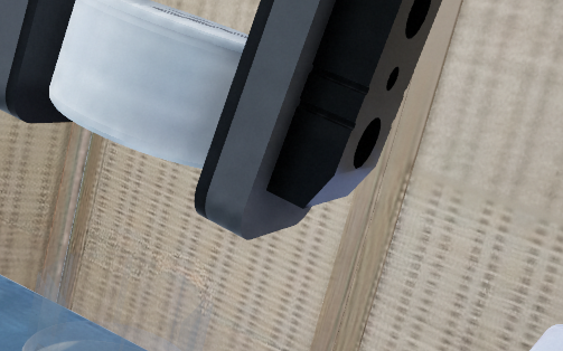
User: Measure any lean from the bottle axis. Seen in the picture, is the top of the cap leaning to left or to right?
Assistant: right

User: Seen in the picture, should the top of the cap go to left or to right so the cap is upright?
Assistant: left
